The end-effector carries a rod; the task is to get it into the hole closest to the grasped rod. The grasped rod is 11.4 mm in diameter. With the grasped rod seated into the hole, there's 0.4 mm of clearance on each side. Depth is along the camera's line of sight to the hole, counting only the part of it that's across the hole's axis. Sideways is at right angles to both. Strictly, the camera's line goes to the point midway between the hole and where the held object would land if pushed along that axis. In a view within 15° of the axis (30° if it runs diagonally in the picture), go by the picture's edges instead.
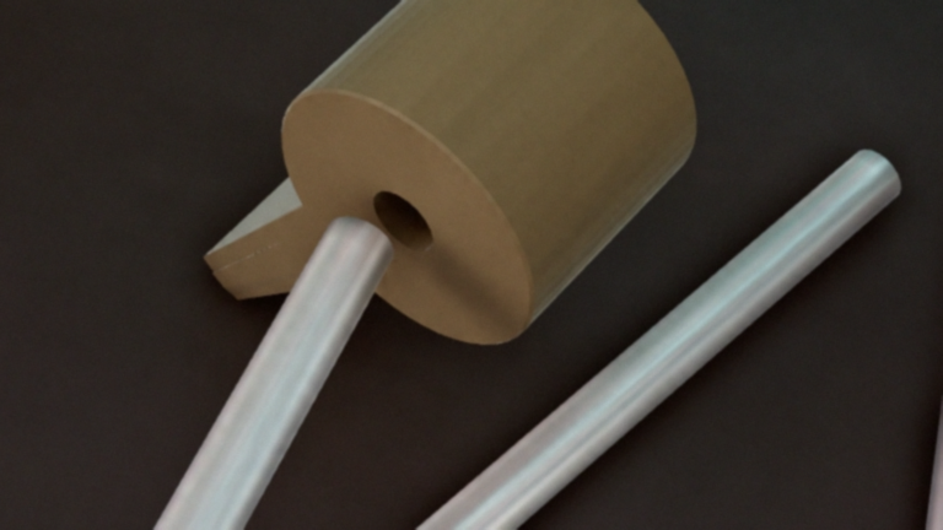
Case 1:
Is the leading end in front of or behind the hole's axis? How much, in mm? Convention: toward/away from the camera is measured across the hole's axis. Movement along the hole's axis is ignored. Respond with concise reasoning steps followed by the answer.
Leading end at (361, 241), hole at (403, 221)
Gap along the axis ≈ 7.2 mm
Pushed straight in, it lands at (389, 213)
Its miss has a component of 3.9 px away from the viewer
Scale that way ≈ 2.91 px/mm
Offset = 3.9 / 2.91 = 1.3 mm
Answer: 1.3 mm behind

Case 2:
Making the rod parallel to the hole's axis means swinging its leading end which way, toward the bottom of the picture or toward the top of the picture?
down

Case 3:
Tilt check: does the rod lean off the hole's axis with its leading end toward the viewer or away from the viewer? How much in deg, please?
9° away
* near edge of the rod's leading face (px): (375, 225)
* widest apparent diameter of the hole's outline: 77 px
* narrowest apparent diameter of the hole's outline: 36 px
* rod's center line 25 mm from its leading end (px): (295, 358)
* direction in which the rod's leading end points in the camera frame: [0.38, -0.72, 0.58]
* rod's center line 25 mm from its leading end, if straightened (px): (257, 341)
